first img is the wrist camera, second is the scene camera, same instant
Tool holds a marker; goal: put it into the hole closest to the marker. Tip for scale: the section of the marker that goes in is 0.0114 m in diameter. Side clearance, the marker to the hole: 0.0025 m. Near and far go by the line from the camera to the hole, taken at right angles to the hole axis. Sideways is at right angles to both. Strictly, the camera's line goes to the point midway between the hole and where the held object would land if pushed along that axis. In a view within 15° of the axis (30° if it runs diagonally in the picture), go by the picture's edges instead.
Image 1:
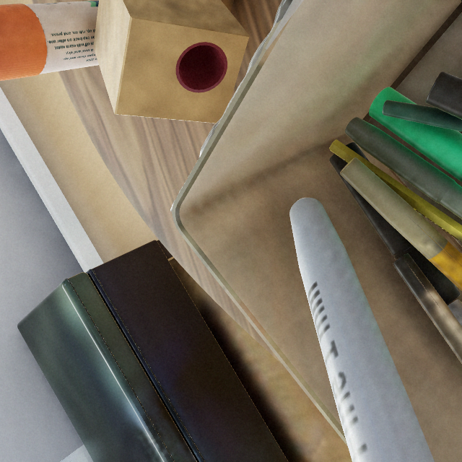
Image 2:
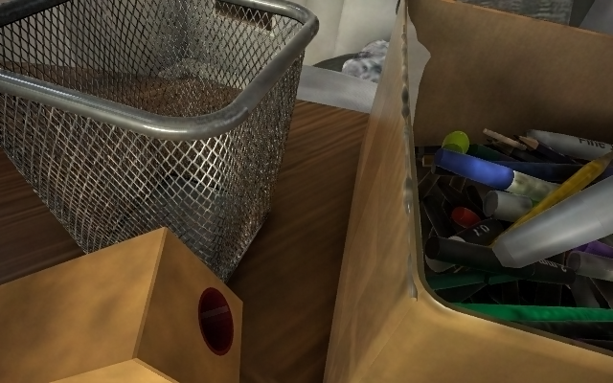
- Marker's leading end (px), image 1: (304, 205)
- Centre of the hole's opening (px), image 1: (201, 68)
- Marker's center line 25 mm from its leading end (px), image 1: (326, 268)
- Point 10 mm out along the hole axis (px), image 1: (209, 81)
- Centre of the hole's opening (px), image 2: (217, 320)
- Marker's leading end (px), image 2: (497, 257)
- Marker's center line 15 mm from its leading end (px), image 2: (558, 229)
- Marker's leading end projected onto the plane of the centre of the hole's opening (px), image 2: (228, 332)
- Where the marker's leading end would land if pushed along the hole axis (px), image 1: (218, 72)
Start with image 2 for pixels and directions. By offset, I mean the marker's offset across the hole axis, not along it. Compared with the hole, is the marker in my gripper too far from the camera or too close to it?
It's too far from the camera.
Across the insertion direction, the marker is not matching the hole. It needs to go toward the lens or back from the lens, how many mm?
Toward the lens, 5.2 mm.
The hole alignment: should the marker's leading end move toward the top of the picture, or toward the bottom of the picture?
Up
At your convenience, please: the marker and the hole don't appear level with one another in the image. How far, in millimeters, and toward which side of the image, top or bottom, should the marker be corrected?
Toward the top, 4.2 mm
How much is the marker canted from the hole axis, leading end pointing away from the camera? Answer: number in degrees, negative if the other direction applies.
10
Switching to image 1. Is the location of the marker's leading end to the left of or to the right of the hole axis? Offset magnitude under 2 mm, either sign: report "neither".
Right
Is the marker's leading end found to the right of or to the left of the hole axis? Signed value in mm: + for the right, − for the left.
4.2
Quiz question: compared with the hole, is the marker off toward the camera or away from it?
Away from it
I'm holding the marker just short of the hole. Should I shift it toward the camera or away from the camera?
I should shift it toward the camera.
